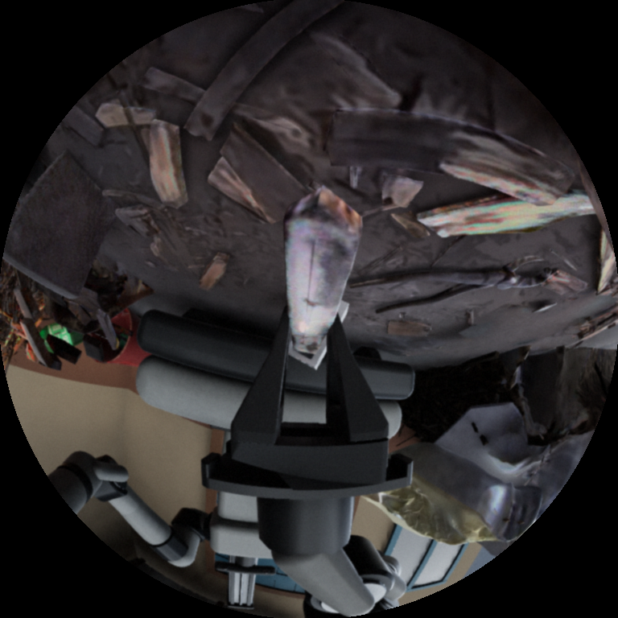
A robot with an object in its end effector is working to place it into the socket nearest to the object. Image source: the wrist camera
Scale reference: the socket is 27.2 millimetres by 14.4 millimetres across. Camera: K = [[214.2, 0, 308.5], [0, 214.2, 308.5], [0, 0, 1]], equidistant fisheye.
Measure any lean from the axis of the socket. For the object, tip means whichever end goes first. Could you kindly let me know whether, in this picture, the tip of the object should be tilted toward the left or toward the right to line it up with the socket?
The tip should be tilted toward the right.
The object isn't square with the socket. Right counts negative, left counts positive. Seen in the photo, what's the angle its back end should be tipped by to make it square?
8°
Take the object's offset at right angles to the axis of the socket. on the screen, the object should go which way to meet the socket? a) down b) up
b
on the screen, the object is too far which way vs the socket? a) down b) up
a
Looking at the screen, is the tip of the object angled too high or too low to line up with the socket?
Too low
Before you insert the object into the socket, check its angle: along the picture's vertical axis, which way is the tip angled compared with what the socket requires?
Down
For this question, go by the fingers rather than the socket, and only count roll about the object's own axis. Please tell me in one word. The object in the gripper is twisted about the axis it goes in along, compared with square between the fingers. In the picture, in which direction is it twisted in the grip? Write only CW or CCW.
CW
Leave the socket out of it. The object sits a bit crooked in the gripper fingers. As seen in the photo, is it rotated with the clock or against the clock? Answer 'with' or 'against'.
with
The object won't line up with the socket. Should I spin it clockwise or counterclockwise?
Spin it 19° clockwise.
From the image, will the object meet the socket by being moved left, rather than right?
Yes
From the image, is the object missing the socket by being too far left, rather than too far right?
No
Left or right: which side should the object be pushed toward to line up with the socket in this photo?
left
